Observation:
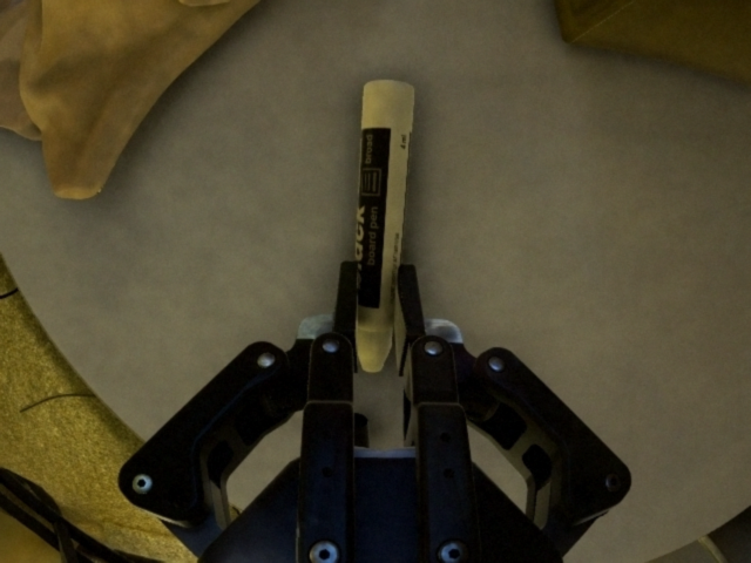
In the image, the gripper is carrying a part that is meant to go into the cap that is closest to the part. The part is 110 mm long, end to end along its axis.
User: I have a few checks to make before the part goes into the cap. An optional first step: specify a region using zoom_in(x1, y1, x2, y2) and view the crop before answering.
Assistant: zoom_in(230, 240, 500, 510)
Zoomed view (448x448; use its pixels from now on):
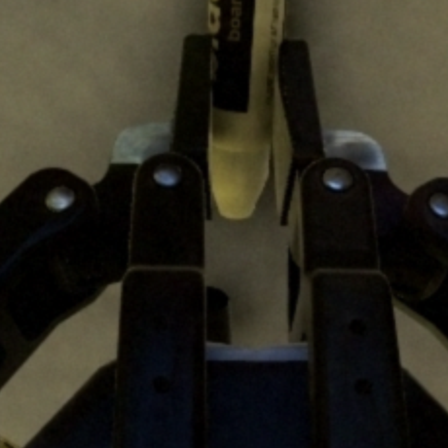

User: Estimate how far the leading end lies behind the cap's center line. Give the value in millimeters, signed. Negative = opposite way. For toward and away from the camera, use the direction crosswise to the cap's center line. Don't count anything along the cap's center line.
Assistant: -3

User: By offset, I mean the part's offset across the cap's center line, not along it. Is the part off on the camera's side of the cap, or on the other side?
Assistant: the camera's side

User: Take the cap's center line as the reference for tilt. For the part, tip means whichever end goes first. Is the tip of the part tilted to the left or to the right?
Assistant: The tip is tilted to the left.

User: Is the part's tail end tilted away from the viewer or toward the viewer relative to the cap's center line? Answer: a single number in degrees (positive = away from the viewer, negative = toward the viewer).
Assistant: -2

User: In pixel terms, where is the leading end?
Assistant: (235,211)

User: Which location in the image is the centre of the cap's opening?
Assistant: (201,300)

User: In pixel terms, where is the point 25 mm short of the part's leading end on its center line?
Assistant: (241,115)

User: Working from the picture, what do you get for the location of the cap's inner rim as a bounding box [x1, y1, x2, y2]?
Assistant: [175, 286, 228, 315]

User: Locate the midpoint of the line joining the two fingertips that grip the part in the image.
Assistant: (243,67)

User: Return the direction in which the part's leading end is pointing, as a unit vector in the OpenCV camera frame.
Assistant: [-0.06, 0.97, 0.24]

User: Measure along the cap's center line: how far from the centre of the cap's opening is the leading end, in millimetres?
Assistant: 29 mm

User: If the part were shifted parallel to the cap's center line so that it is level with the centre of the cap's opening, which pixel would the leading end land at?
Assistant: (232,306)

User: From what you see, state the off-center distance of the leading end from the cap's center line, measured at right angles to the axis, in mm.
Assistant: 9
